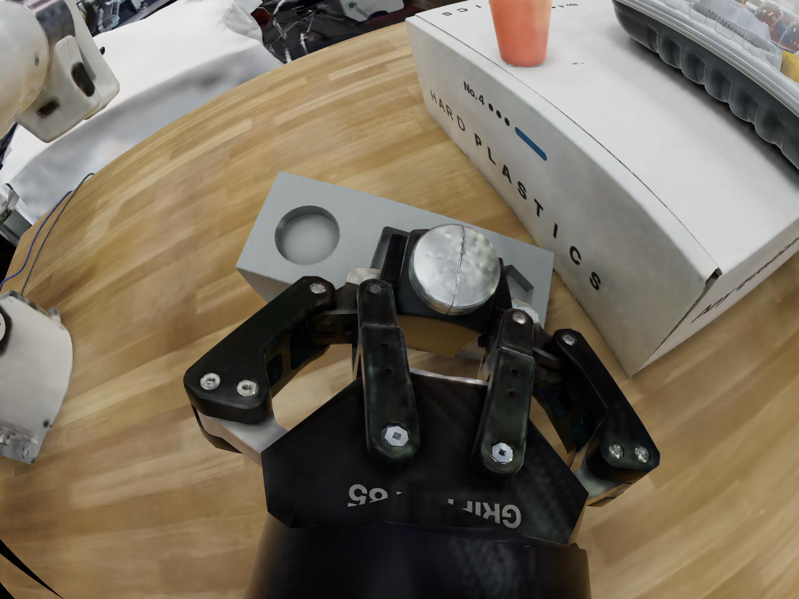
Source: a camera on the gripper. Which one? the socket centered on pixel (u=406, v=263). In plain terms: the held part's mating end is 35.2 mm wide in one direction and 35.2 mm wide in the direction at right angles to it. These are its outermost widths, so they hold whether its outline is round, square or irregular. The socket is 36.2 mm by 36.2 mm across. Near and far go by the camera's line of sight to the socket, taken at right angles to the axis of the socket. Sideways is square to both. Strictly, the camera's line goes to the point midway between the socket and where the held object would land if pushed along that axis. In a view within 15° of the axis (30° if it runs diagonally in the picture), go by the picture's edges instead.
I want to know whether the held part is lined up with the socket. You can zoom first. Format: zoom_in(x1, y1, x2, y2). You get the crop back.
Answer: zoom_in(290, 160, 580, 450)
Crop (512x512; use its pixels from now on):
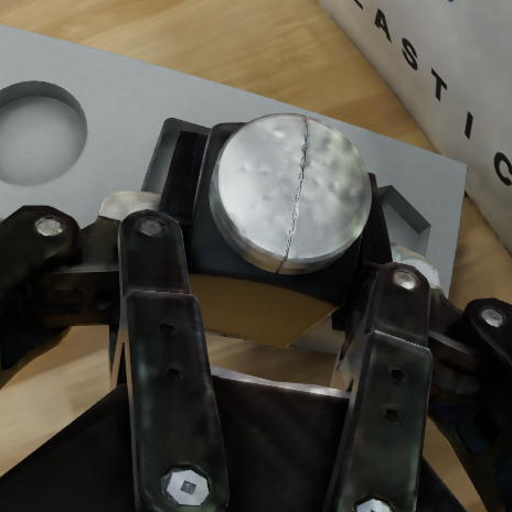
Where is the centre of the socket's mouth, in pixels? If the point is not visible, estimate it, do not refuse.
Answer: (206, 182)
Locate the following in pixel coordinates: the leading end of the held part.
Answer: (237, 276)
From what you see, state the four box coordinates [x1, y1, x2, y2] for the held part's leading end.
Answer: [162, 204, 308, 350]
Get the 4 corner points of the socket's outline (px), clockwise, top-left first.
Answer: (165, 114), (277, 148), (249, 255), (130, 219)
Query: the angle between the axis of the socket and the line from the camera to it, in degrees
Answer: 22°
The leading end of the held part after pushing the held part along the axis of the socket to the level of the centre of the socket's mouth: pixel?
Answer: (232, 283)
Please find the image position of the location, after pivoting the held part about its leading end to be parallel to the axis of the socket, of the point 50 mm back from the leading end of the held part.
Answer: (275, 220)
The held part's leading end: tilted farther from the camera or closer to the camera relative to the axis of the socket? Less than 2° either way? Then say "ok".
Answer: ok
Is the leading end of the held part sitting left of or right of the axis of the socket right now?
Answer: right
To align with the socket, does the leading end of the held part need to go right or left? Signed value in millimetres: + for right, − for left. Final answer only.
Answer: -19
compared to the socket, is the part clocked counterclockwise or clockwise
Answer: counterclockwise
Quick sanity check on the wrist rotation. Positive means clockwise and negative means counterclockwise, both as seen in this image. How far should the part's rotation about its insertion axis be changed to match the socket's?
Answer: 4°
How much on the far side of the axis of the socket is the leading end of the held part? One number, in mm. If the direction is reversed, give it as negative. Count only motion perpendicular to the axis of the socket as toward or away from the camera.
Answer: -25
